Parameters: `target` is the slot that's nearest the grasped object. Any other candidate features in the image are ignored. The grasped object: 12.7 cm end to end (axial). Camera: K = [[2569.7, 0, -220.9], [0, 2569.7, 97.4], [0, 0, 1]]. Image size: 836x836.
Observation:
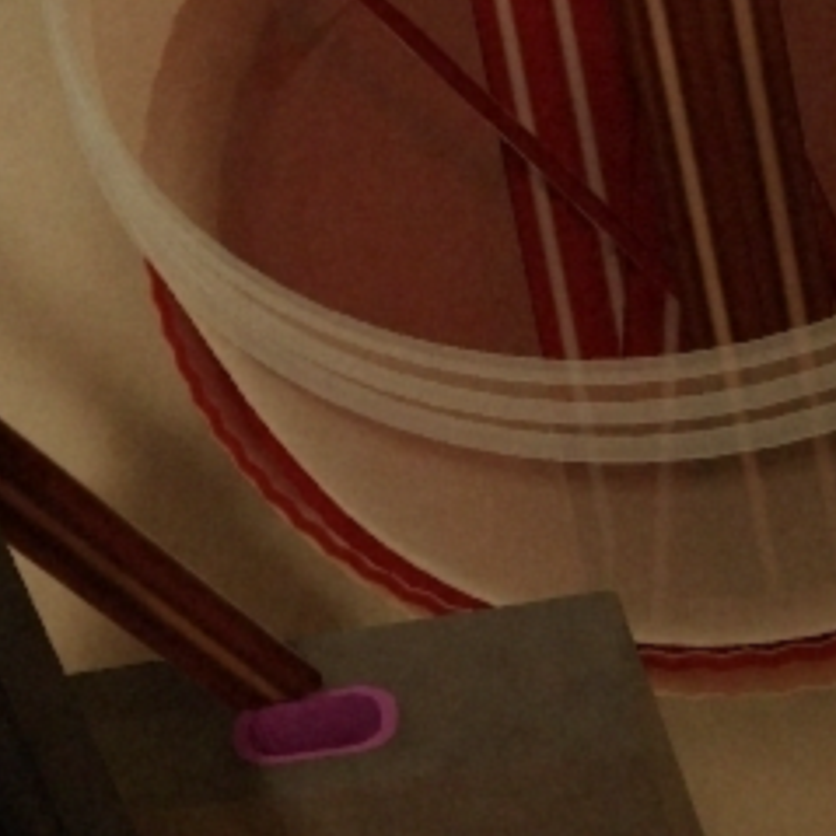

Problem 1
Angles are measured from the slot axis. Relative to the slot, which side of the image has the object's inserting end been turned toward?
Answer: Right
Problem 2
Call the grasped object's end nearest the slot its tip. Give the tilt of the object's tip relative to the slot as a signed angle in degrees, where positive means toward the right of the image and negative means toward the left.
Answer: +14°
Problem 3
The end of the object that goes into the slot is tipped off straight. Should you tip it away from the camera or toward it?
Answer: toward
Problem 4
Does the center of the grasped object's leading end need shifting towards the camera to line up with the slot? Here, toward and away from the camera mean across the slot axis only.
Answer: Yes
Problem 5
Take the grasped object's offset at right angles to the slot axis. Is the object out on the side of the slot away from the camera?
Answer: Yes
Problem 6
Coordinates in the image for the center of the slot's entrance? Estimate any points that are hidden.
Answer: (314, 724)
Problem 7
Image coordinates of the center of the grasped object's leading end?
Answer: (274, 689)
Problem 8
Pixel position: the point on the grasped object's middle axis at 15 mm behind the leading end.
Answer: (150, 595)
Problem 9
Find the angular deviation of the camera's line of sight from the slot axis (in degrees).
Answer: 36
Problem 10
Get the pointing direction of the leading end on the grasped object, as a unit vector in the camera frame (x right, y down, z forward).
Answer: [0.58, 0.49, 0.65]
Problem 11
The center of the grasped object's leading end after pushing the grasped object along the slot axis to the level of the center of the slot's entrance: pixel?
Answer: (280, 700)
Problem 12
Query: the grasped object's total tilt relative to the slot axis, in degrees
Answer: 15
